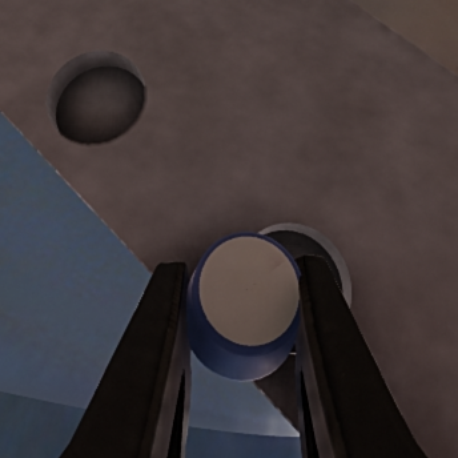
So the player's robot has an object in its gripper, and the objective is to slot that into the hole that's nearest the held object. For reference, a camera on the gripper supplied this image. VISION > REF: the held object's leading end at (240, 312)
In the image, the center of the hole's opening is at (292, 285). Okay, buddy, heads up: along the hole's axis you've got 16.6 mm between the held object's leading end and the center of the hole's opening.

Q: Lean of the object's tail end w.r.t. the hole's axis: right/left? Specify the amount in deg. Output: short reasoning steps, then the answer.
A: Leading end at (240, 312)
10 mm back along its center line: (245, 297)
If it were straight, that would be at (242, 310)
The difference has a component of 3.9 px right
At about 6.42 px/mm, that's 3.9 / 6.42 = 0.6 mm
Its tail end leans asin(0.6 / 10) = 3° that way, so its leading end points left
=> 3° right

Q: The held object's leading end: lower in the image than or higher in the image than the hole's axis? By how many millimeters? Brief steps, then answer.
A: Leading end at (240, 312), hole at (292, 285)
Gap along the axis ≈ 16.6 mm
Pushed straight in, it lands at (237, 315)
Its miss has a component of 30.7 px toward the bottom of the picture
Scale that way ≈ 5.72 px/mm
Offset = 30.7 / 5.72 = 5.4 mm
=> 5.4 mm lower

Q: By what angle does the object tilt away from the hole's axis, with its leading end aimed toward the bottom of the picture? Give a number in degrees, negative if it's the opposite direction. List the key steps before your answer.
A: Leading end at (240, 312)
10 mm back along its center line: (245, 297)
If it were straight, that would be at (242, 310)
The difference has a component of 12.7 px toward the top of the picture
At about 7.25 px/mm, that's 12.7 / 7.25 = 1.8 mm
Its tail end leans asin(1.8 / 10) = 10° that way, so its leading end points toward the bottom of the picture
=> 10

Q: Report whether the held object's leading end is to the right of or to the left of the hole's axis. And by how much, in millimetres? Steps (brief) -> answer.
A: Leading end at (240, 312), hole at (292, 285)
Gap along the axis ≈ 16.6 mm
Pushed straight in, it lands at (237, 315)
Its miss has a component of 55.9 px left
Scale that way ≈ 5.07 px/mm
Offset = 55.9 / 5.07 = 11.0 mm
=> 11.0 mm left
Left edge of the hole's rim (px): (233, 285)
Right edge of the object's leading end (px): (298, 313)
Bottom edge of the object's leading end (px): (242, 382)
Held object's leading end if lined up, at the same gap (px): (302, 277)
